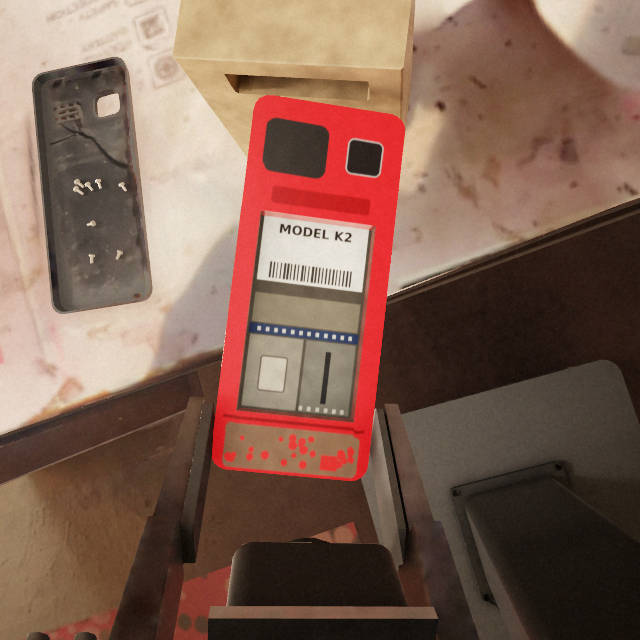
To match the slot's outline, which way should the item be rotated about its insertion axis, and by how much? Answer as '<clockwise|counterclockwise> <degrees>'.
counterclockwise 13.7
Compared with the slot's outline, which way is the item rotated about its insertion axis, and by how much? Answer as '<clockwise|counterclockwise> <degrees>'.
clockwise 13.7
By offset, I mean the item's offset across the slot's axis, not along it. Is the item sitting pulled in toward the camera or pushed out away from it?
Pulled in toward the camera, 9.1 mm.
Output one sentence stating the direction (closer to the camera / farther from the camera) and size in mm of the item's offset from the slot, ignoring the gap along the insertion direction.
The item is 9.1 mm closer to the camera.
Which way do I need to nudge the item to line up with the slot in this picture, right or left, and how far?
Left, 11.2 mm
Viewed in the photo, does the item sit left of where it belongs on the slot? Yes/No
No
